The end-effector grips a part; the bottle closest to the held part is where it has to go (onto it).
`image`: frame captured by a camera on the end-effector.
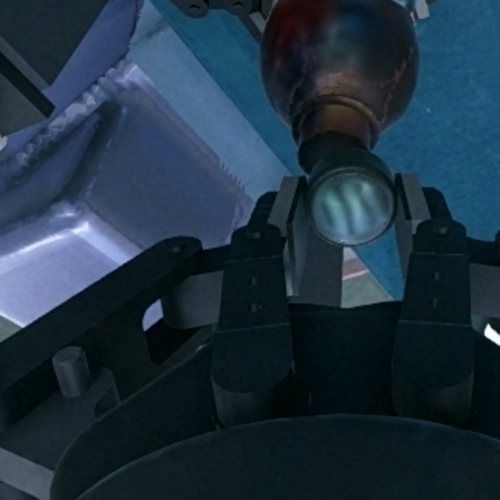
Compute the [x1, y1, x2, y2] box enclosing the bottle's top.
[297, 129, 370, 184]
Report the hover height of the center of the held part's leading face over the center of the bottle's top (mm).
14 mm
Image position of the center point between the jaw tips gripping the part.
[351, 210]
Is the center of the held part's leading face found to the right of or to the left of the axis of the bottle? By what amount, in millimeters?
right, 6 mm
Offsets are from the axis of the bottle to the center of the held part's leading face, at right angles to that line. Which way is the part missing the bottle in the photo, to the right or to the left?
It's missing it to the right.
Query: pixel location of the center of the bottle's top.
[333, 158]
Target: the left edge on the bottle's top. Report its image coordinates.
[297, 156]
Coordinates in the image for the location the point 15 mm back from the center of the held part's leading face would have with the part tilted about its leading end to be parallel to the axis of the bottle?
[350, 221]
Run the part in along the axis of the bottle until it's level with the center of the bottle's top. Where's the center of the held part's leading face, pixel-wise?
[352, 159]
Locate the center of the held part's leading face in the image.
[351, 187]
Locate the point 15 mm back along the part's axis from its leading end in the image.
[351, 207]
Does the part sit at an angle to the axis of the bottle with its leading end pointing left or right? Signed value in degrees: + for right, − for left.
-0.1
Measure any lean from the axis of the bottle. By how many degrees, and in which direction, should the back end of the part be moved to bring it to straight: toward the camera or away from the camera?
21.0°, away from the camera
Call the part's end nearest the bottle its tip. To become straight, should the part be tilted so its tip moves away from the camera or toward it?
It should be tilted so its tip moves toward the camera.
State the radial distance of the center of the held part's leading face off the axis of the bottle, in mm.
6 mm
